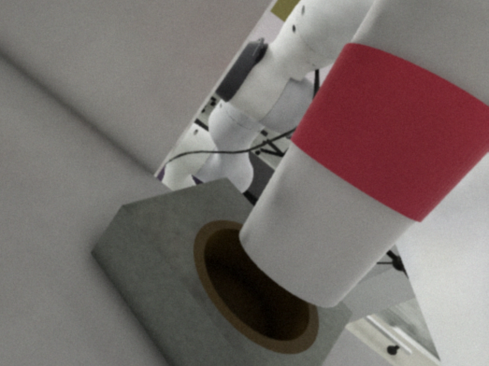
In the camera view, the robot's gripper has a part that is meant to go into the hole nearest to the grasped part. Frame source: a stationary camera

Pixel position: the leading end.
[287, 264]

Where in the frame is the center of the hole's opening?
[257, 279]

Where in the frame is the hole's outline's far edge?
[281, 257]

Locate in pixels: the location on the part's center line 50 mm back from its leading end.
[338, 196]

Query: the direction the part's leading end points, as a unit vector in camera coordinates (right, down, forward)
[-0.49, 0.82, 0.28]

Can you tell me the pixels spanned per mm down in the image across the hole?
1.8

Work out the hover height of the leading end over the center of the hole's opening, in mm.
14.6 mm

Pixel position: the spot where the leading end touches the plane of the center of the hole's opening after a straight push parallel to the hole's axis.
[272, 278]

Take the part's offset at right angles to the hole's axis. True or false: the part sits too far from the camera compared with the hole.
True

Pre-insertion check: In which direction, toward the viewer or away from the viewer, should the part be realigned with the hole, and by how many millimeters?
Toward the viewer, 11.6 mm

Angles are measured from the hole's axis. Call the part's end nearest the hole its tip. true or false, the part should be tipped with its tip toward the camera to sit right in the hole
false
